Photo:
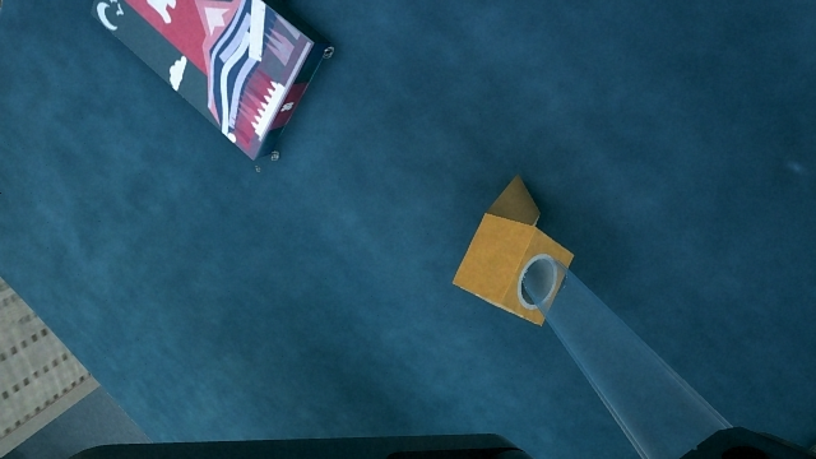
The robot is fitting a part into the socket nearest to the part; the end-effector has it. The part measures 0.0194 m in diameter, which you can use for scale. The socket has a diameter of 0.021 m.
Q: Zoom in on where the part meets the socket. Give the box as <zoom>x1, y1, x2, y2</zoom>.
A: <zoom>470, 169, 760, 459</zoom>
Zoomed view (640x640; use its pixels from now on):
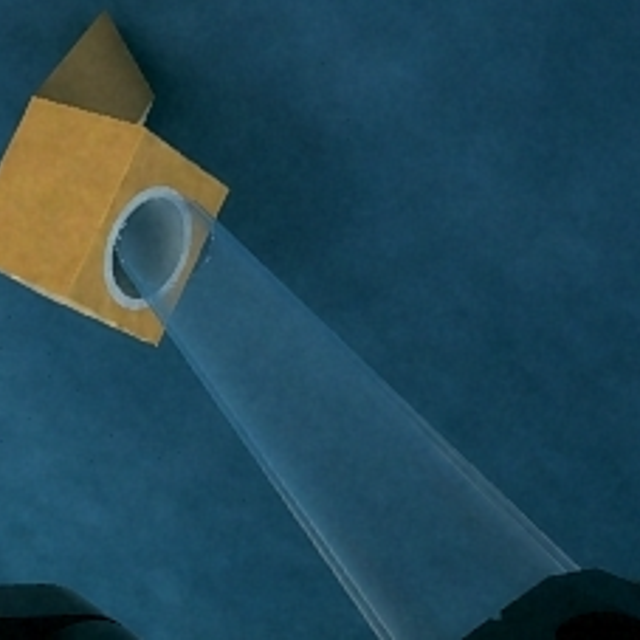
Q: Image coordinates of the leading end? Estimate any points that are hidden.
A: [165, 241]
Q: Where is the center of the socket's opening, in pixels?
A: [149, 248]
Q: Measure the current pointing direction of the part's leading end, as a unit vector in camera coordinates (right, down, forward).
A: [-0.02, -0.22, 0.98]
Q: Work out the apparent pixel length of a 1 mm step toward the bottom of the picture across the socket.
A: 5.0
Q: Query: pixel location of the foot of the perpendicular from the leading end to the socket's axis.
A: [171, 256]
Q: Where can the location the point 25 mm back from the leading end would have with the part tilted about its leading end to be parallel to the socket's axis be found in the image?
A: [273, 280]
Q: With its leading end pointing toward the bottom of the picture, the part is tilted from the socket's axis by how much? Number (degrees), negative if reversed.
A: -11
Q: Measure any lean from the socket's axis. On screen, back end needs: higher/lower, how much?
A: Higher, 11°
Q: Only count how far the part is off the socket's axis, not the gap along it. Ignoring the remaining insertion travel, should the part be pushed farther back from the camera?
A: Yes.
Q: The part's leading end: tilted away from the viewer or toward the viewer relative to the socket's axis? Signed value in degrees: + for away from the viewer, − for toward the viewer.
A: 33
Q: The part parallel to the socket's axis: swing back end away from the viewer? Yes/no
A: Yes
